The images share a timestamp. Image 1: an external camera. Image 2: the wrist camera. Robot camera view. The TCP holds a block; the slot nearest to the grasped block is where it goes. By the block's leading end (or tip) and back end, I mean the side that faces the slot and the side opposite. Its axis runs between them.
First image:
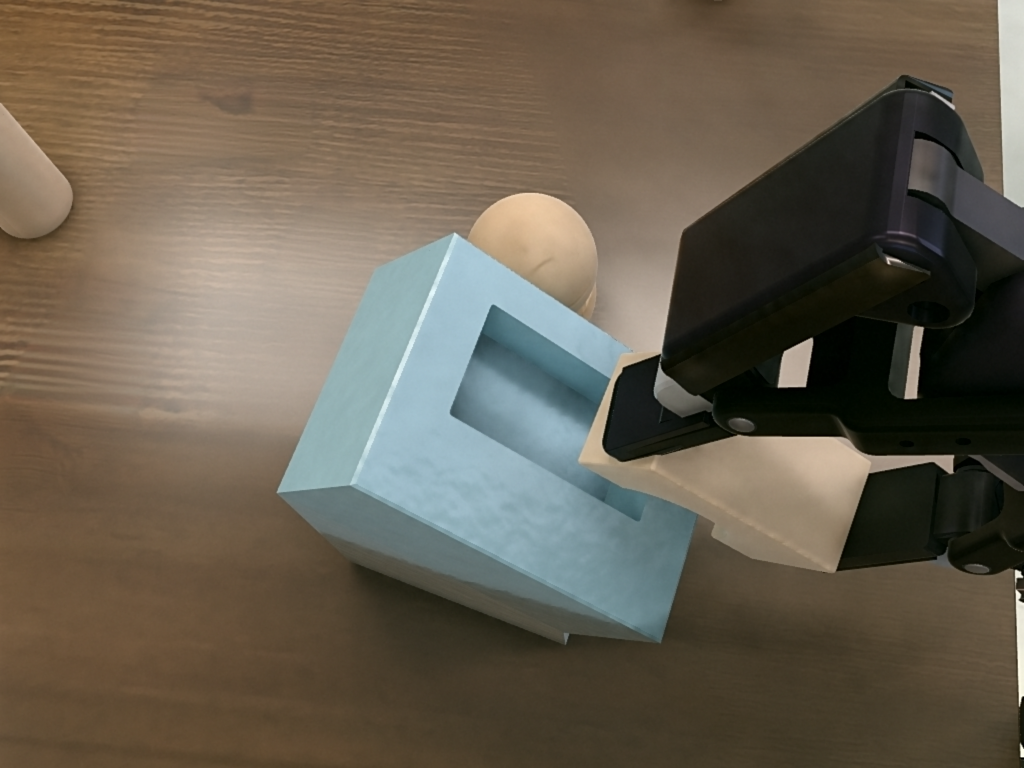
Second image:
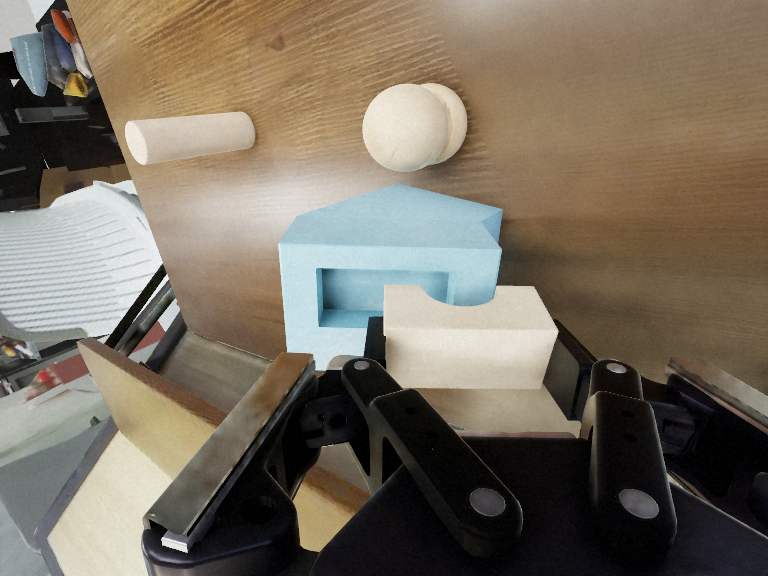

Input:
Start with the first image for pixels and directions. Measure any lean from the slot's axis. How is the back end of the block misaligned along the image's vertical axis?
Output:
Tilted down
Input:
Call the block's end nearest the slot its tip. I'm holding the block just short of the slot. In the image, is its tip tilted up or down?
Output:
Up
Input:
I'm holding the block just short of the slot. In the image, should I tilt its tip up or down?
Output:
Down
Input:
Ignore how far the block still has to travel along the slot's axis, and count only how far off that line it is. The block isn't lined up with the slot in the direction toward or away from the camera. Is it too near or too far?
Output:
Too far
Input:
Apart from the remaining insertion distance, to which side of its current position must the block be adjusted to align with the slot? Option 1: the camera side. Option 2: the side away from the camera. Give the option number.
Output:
1
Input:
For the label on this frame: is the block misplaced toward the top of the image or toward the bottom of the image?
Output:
Bottom
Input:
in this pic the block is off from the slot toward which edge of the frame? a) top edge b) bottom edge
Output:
b
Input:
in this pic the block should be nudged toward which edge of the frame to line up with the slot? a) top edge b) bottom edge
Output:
a
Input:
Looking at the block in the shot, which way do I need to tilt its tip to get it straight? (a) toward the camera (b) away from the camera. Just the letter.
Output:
a
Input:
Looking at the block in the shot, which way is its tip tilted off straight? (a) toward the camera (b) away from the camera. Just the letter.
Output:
b
